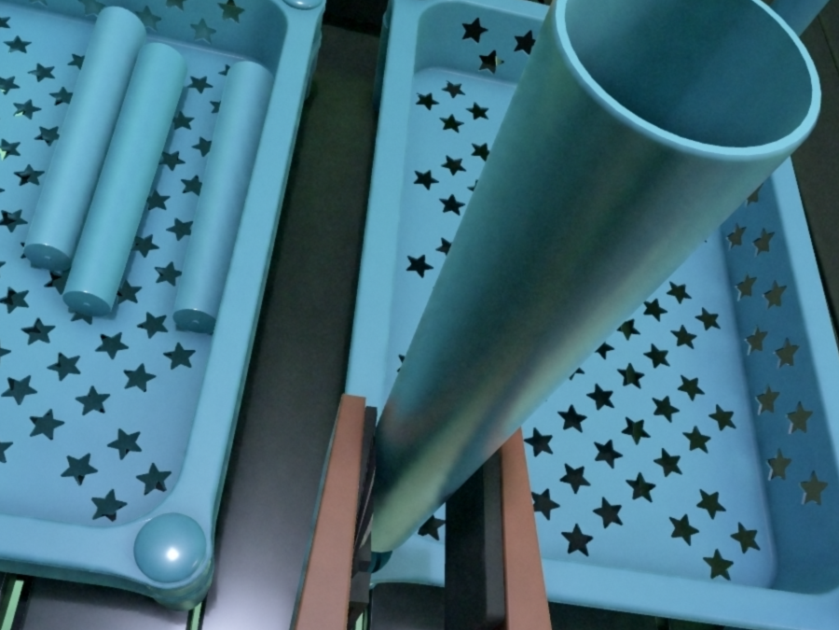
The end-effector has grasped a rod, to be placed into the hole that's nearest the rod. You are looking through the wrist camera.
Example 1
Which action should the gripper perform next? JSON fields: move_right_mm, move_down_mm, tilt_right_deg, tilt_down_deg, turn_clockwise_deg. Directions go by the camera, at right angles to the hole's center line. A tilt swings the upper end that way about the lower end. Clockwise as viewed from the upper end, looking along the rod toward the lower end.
{"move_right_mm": 1.2, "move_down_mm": -3.1, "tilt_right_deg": 0, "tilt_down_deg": -1, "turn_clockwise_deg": 0}

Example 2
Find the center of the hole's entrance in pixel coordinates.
(360, 540)

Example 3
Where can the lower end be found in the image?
(378, 517)

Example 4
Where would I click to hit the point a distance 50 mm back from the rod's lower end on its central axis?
(428, 441)

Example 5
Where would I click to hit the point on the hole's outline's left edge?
(326, 539)

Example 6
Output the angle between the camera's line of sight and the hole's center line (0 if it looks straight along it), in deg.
17 degrees

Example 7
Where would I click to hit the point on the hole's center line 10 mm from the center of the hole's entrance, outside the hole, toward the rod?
(366, 531)

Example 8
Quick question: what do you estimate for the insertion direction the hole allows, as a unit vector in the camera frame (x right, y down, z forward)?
[-0.17, 0.44, 0.88]

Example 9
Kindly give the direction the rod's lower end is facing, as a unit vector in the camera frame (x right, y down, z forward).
[-0.17, 0.42, 0.89]

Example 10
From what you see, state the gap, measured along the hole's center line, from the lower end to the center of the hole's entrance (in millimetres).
34.0 mm
